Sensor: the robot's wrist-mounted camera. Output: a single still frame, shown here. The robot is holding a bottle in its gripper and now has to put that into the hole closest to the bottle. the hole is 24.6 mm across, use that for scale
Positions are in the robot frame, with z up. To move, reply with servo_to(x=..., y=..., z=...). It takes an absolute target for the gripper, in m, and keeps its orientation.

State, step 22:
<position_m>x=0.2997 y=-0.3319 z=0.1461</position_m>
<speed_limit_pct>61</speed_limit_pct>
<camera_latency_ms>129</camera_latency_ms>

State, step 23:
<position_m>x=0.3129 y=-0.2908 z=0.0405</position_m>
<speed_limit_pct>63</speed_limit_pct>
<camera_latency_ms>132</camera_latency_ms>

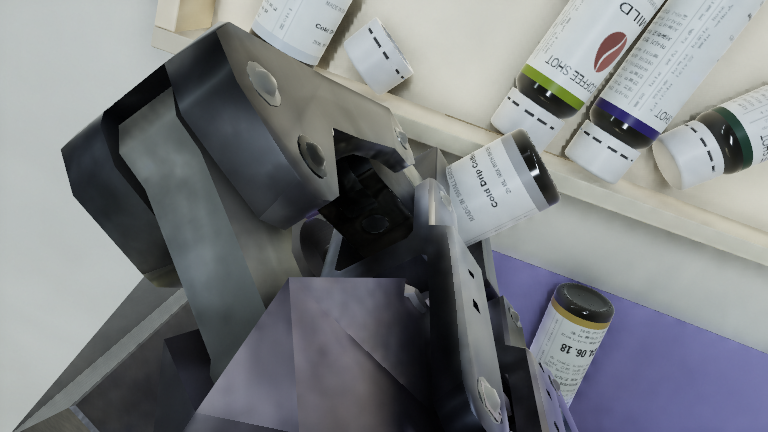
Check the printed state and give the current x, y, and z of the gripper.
x=0.3129 y=-0.2908 z=0.0405

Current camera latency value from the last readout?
132 ms

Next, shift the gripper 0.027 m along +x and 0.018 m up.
servo_to(x=0.3399, y=-0.2908, z=0.0585)

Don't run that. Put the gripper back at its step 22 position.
servo_to(x=0.2997, y=-0.3319, z=0.1461)
